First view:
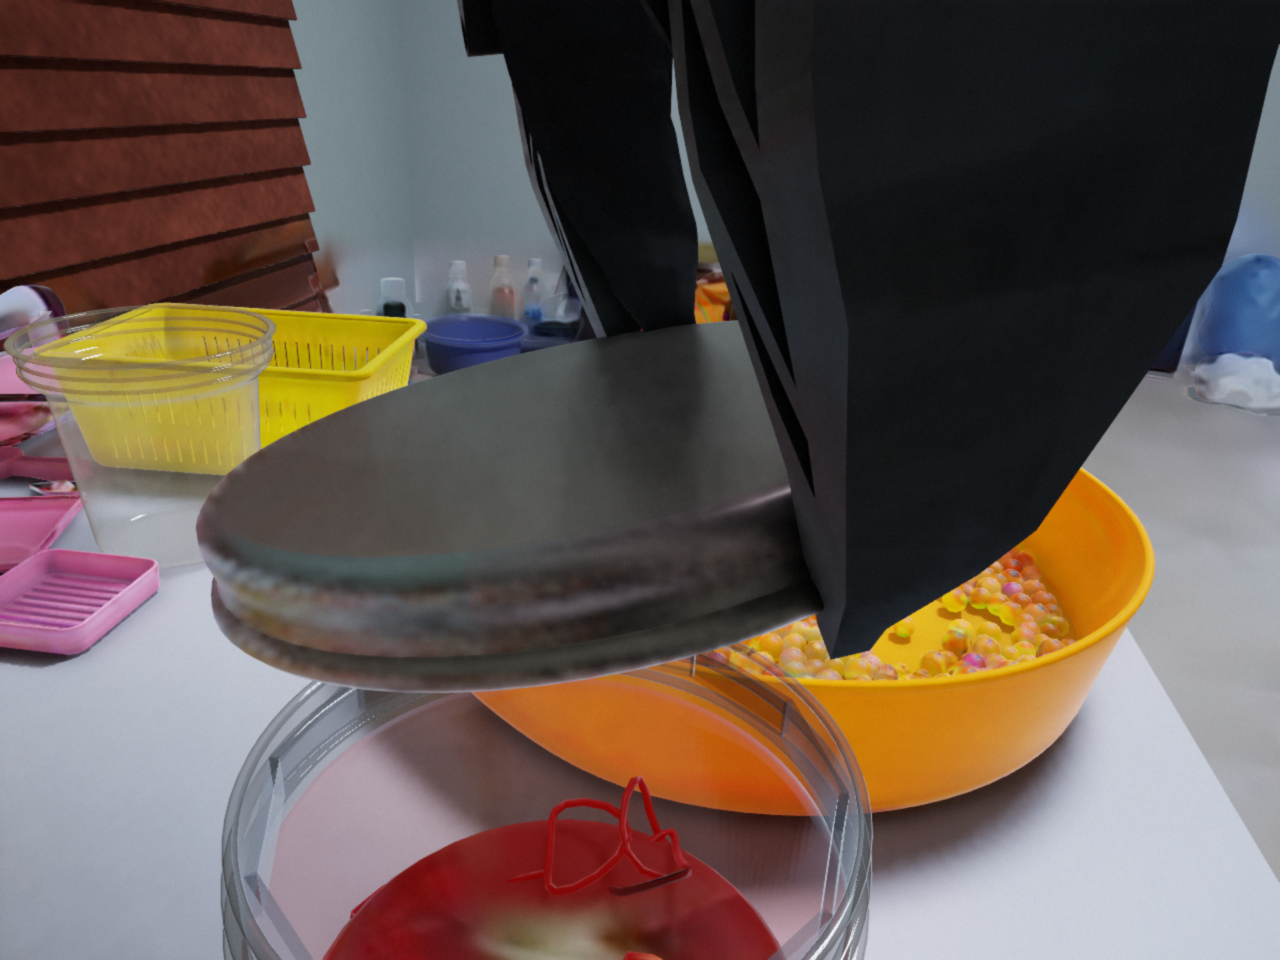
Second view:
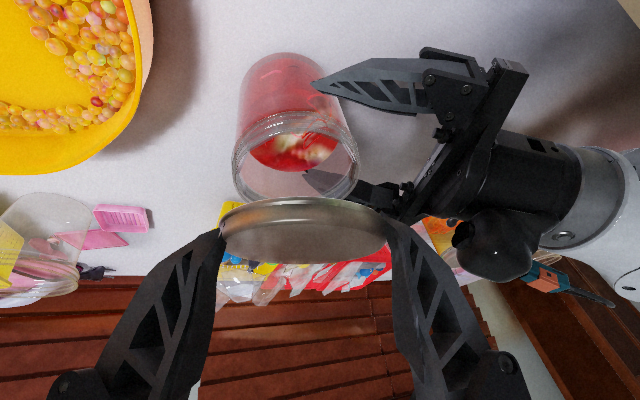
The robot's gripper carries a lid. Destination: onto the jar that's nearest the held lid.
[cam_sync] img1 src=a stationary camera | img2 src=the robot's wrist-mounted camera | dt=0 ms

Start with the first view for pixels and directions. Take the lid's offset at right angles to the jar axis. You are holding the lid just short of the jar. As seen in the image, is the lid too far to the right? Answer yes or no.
Yes
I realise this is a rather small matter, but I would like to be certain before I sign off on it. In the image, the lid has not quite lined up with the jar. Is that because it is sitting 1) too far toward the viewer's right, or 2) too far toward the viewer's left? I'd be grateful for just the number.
1
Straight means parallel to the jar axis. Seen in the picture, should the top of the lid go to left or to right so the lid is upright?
right
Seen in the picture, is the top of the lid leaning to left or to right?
left
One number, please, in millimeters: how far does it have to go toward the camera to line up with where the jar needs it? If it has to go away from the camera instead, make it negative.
+2 mm
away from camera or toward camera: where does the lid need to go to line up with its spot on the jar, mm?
toward camera, 2 mm
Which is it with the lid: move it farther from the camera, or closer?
Move it closer to the camera, 2 mm.
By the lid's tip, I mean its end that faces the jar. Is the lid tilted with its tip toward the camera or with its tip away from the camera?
It's tilted 5° with its tip toward the camera.
